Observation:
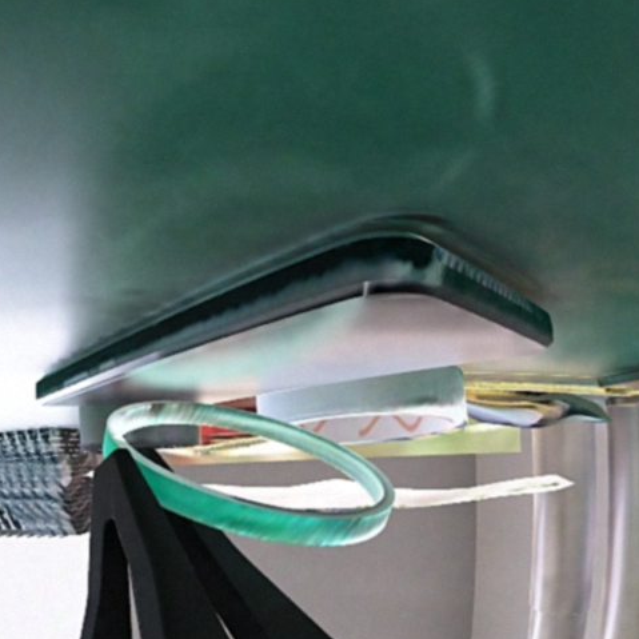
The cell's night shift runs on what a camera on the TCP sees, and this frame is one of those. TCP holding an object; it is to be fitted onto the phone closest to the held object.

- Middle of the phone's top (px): (245, 376)
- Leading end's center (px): (254, 447)
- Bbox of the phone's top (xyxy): [31, 280, 562, 407]
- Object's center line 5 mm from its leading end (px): (250, 464)
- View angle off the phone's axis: 82 deg
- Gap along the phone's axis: 20 mm
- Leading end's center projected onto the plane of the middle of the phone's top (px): (250, 376)
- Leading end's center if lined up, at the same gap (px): (249, 447)
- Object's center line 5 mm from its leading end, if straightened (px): (255, 465)
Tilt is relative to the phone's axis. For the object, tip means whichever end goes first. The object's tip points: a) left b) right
b
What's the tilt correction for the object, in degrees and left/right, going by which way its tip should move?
17° left
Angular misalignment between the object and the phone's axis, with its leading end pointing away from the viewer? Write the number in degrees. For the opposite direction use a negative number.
-18
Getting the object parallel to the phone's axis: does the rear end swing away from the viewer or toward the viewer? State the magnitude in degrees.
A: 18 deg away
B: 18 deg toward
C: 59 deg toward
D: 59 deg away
B
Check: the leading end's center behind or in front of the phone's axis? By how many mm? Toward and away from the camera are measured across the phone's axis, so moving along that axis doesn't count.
Unclear from this view: somewhere between 8 mm in front and 3 mm behind. A closer look or another angle would help.
